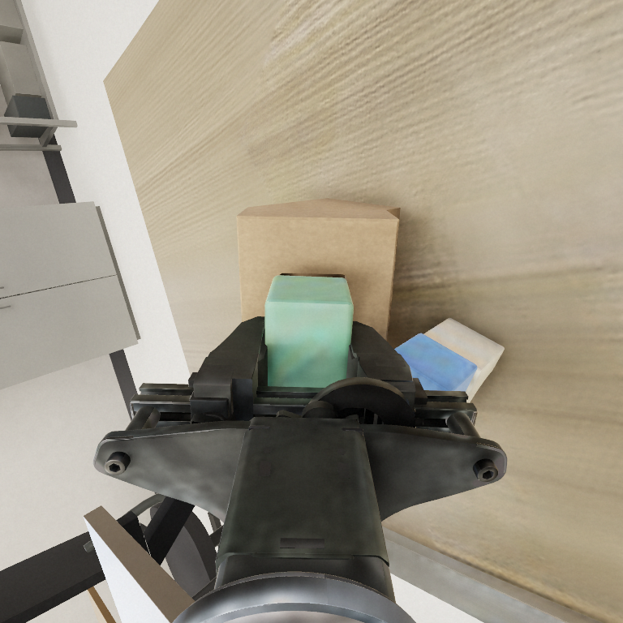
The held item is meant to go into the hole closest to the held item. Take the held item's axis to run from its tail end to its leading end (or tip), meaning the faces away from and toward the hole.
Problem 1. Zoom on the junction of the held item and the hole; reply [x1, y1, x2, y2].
[180, 220, 410, 450]
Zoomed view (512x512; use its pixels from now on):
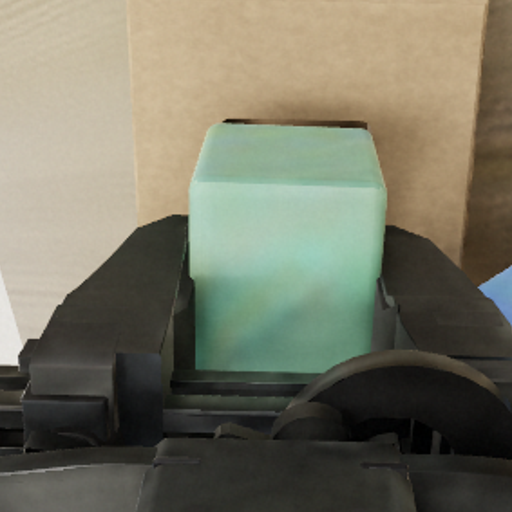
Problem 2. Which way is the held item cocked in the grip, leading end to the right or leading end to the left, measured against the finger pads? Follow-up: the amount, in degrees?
Right, 1°
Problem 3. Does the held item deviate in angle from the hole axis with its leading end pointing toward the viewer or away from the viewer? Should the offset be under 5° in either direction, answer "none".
none
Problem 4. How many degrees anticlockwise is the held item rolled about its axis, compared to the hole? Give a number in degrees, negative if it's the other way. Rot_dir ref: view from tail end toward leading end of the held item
-1
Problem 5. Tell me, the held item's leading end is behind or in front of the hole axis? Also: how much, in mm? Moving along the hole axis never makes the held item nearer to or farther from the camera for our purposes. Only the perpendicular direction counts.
In front, 4.1 mm
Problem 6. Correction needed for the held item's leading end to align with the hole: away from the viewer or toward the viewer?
Away
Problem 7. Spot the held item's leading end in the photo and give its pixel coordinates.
(284, 271)
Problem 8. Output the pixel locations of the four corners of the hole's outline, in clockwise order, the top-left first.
(218, 118), (373, 121), (359, 379), (221, 376)
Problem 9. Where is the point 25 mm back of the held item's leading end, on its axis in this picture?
(282, 340)
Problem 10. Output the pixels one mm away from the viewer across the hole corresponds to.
4.4
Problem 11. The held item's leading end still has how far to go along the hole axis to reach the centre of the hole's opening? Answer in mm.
15.4 mm
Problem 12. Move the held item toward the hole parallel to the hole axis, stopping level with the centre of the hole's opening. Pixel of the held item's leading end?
(285, 238)
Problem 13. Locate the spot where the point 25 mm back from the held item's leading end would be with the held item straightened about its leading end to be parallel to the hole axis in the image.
(282, 339)
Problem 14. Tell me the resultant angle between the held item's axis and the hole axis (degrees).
0°
